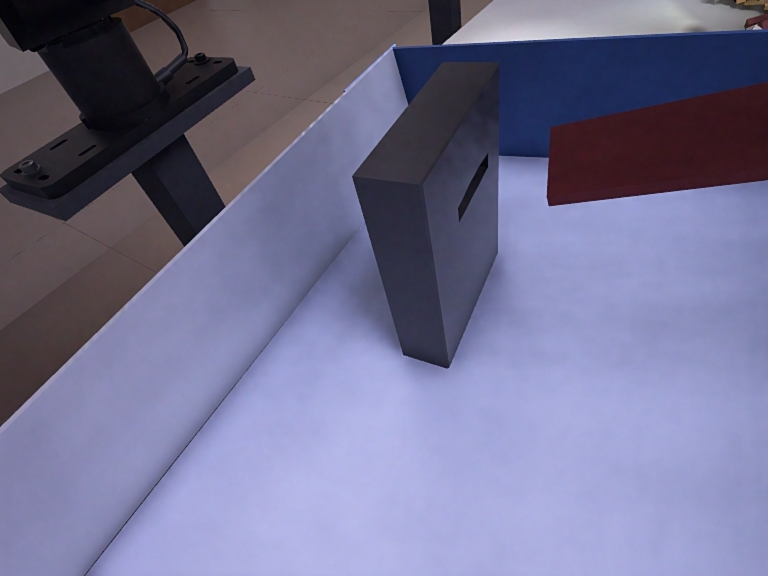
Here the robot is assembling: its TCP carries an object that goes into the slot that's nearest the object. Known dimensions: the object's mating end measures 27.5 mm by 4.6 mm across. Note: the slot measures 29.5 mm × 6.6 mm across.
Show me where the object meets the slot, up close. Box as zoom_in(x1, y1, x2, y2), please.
zoom_in(388, 0, 768, 380)
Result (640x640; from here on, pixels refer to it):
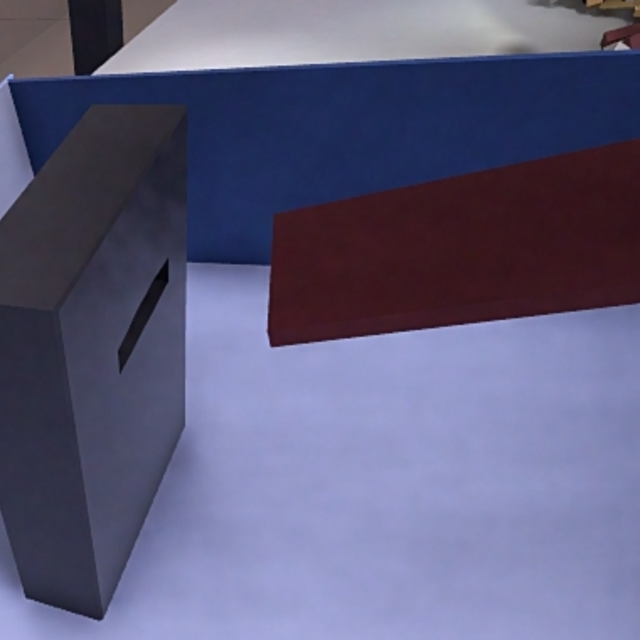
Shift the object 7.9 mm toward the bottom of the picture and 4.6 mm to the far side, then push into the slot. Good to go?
No. Tilt the object's tail end 15° toward the bottom of the picture, pivoting on its leading end. Twist it 10° clockwise, as seen from its tail end. Then make that move, and slide it straight in.
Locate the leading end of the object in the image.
(271, 277)
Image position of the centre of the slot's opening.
(145, 311)
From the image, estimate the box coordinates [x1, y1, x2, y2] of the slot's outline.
[118, 256, 168, 375]
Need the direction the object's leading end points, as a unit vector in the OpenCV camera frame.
[-0.88, 0.04, 0.48]
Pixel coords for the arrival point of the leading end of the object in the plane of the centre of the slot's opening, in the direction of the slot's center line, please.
(145, 265)
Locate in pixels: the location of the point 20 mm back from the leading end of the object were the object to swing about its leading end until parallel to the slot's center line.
(406, 290)
